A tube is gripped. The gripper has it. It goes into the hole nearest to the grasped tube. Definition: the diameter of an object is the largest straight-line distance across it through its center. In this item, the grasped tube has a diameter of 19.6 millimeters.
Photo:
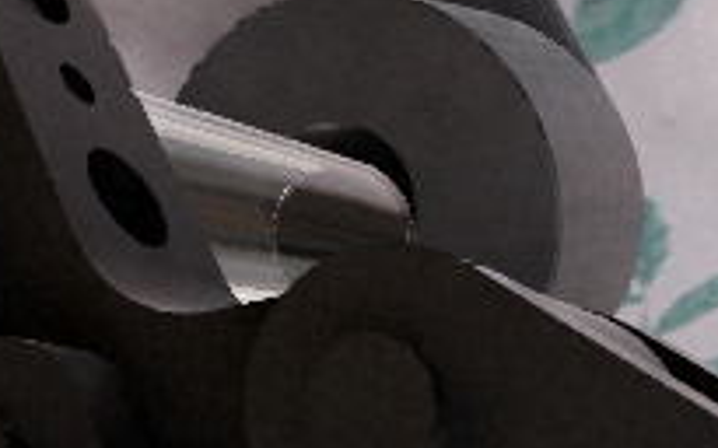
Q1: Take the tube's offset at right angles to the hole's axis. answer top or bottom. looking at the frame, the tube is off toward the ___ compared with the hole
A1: bottom

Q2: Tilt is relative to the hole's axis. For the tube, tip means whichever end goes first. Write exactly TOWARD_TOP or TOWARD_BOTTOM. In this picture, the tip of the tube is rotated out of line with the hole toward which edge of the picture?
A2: TOWARD_BOTTOM

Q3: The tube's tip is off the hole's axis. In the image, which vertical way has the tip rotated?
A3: Down

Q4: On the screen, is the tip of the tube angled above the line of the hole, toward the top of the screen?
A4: No

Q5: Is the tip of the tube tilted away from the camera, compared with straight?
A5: Yes

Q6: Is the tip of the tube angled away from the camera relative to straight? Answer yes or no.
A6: yes

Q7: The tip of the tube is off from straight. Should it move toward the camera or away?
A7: toward

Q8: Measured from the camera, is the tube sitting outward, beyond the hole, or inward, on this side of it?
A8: Inward
